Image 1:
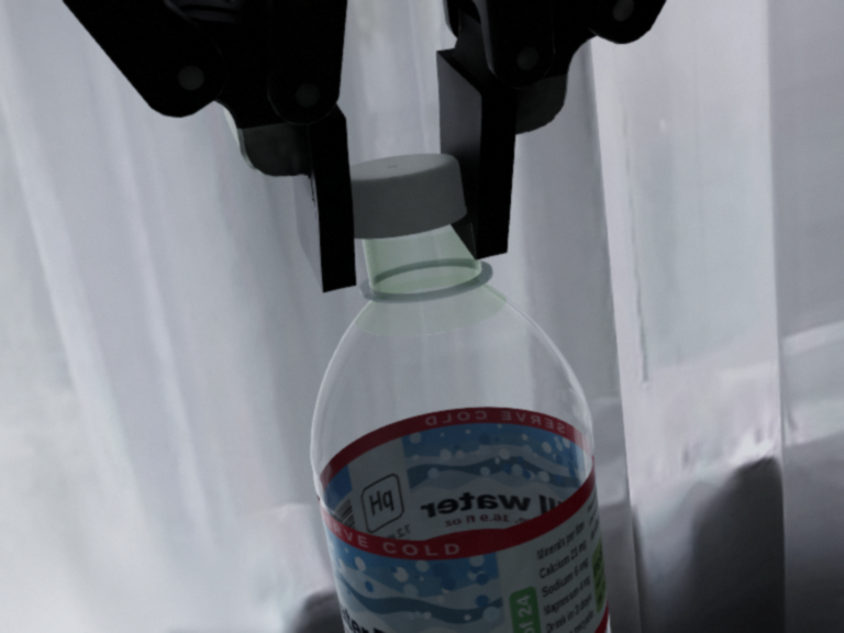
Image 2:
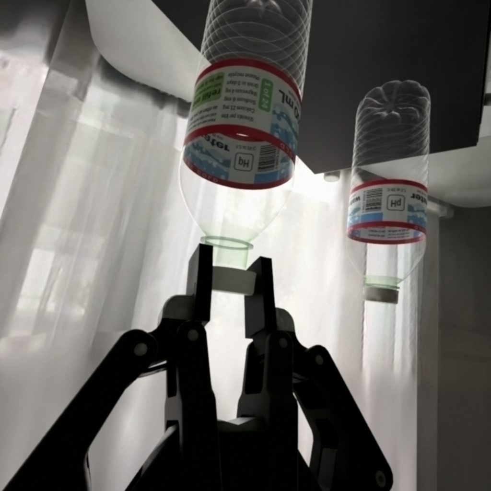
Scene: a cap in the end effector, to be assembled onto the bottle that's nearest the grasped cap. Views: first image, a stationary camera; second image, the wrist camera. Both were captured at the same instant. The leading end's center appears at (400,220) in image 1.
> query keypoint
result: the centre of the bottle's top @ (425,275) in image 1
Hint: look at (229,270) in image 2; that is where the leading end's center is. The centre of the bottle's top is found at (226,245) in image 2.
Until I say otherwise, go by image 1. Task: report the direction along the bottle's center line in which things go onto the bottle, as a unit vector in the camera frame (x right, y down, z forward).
[0.14, 0.94, 0.30]
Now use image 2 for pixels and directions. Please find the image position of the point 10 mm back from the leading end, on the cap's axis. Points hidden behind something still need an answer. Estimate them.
(227,289)
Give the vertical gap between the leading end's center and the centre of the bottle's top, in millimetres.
13 mm
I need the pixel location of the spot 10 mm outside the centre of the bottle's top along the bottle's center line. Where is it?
(223,264)
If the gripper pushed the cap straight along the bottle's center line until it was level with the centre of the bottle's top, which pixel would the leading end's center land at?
(233,246)
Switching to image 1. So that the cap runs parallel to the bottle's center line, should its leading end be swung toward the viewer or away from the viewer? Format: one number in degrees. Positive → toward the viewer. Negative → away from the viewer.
1
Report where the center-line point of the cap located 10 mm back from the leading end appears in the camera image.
(393,172)
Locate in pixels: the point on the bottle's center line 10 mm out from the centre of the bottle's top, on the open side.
(418,229)
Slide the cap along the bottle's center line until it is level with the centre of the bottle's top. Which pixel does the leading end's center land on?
(409,279)
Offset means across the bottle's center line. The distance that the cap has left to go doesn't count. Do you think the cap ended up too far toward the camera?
Yes
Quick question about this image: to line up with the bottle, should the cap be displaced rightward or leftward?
It should be displaced rightward.
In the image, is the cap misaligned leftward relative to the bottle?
Yes
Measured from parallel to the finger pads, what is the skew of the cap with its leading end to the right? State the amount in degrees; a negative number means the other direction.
0
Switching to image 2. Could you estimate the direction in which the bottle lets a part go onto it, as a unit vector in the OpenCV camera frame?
[0.14, -0.97, 0.19]
